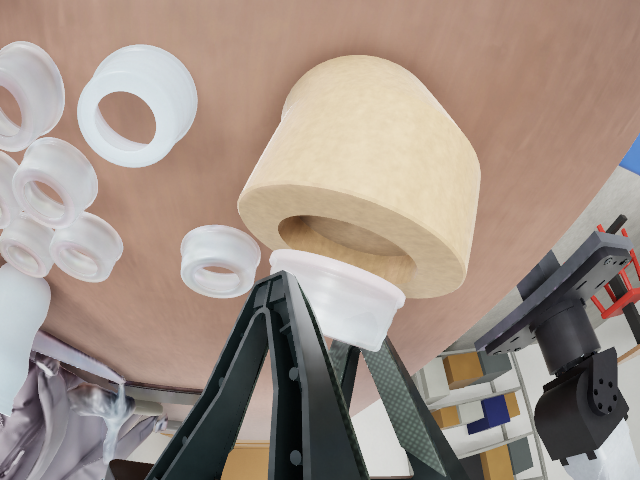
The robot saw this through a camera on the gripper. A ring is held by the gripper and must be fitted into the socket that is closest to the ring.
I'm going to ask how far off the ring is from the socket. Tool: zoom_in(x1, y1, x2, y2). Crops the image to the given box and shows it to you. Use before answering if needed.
zoom_in(240, 150, 460, 370)
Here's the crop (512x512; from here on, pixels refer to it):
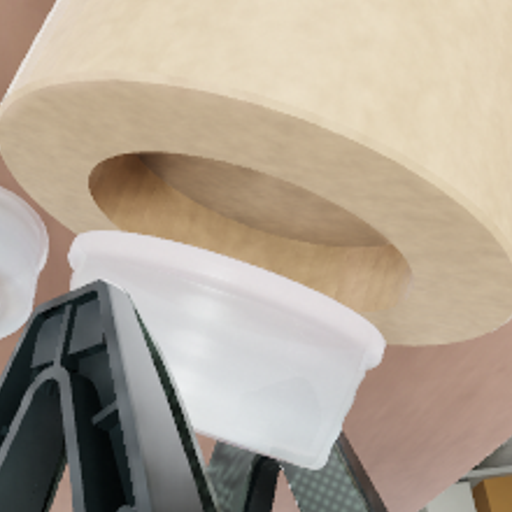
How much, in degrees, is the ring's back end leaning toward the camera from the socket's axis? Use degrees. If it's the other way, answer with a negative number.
-4.1
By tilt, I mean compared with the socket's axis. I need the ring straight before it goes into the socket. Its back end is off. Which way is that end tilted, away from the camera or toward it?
Away from the camera.
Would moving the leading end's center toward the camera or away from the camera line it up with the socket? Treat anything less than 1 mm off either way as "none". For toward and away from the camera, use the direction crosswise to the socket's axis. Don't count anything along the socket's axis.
Toward
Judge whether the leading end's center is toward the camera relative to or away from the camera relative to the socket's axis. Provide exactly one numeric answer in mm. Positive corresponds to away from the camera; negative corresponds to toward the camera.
4.6
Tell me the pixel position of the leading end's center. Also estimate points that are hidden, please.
[227, 297]
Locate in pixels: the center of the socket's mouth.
[246, 244]
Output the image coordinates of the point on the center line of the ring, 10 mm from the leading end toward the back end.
[203, 367]
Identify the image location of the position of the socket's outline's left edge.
[88, 187]
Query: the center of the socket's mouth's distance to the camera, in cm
10.0 cm
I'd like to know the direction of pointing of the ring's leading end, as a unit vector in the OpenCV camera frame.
[0.33, -0.90, 0.28]
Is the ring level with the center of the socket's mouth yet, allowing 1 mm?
No
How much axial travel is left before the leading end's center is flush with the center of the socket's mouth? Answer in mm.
6.6 mm
